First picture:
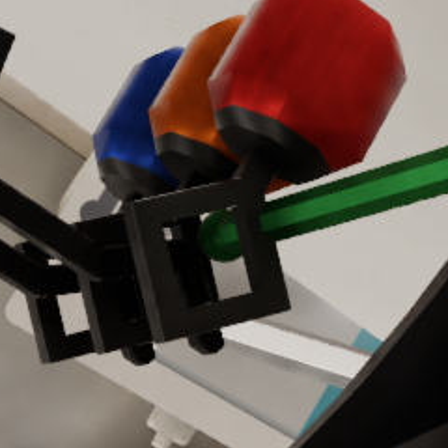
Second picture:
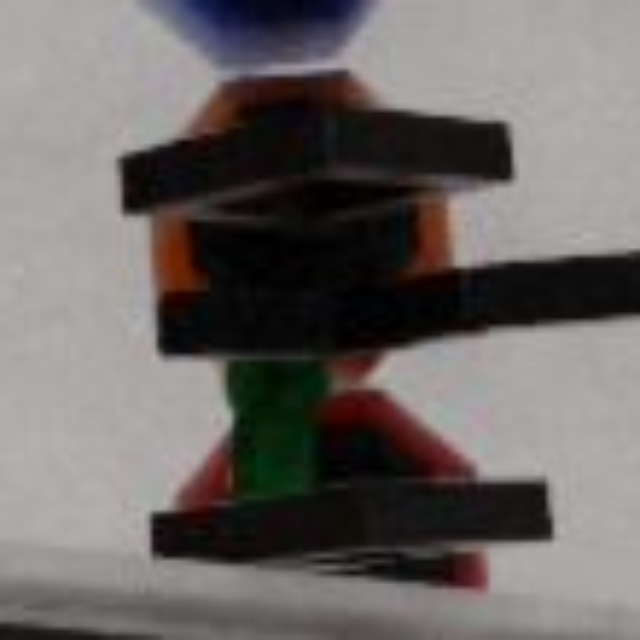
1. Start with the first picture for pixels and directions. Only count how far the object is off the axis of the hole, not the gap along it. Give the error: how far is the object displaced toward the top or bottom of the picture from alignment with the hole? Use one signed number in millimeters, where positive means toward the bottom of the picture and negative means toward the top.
-2 mm
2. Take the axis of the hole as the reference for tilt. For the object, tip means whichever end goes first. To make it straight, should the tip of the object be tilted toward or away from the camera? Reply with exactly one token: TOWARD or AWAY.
AWAY
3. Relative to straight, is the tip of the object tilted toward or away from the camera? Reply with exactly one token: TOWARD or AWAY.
TOWARD
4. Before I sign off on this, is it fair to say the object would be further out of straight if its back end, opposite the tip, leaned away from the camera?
Yes
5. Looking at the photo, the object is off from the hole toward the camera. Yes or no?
No
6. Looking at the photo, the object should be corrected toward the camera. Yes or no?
Yes
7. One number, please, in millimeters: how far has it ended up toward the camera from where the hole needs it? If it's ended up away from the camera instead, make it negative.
-5 mm
